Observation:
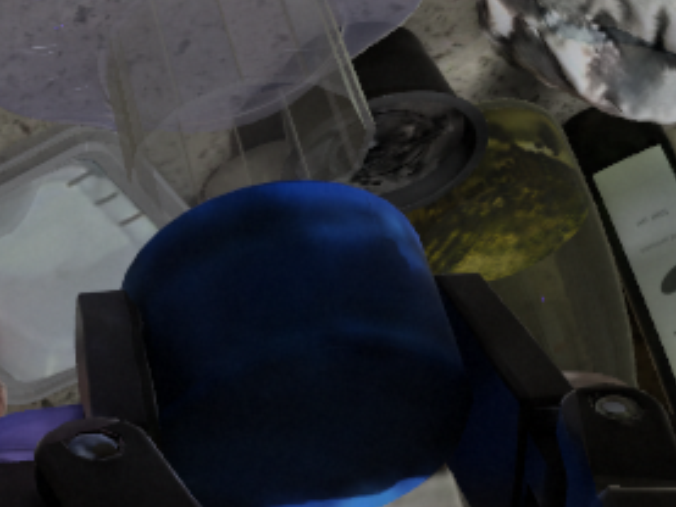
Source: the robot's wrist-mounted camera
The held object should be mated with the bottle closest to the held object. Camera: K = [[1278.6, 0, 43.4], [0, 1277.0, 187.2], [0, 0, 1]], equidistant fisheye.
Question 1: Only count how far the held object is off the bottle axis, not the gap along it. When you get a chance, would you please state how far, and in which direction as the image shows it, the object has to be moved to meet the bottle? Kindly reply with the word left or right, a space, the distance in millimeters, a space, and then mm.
right 2 mm
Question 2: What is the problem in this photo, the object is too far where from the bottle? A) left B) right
A
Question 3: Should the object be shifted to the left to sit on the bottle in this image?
No
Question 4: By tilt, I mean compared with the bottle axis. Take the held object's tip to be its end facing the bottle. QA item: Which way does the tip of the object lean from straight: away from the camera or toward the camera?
The tip leans 9° away from the camera.
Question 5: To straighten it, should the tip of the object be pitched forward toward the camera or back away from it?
The tip should be pitched forward toward the camera.
